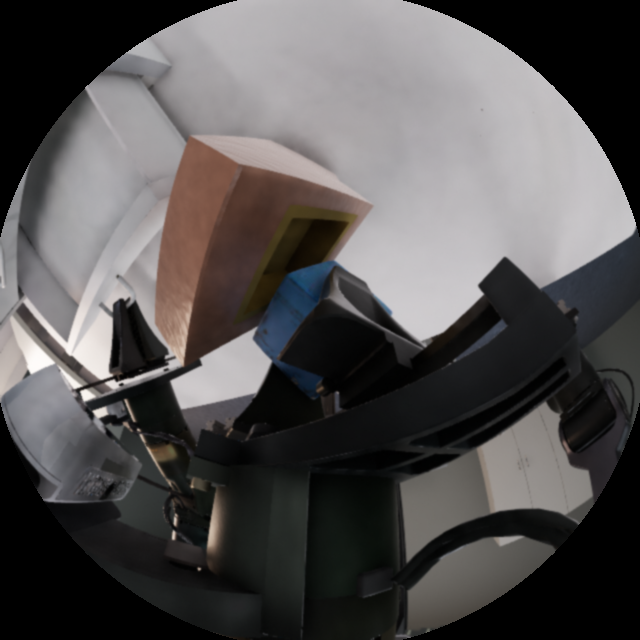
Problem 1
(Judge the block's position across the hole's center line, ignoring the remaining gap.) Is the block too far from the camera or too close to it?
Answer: Too far from the camera, by 21.8 mm.

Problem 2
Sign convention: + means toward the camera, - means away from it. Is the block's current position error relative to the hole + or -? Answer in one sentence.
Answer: The error is -.

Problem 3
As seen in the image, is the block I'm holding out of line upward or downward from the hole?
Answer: downward

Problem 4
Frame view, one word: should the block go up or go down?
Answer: up
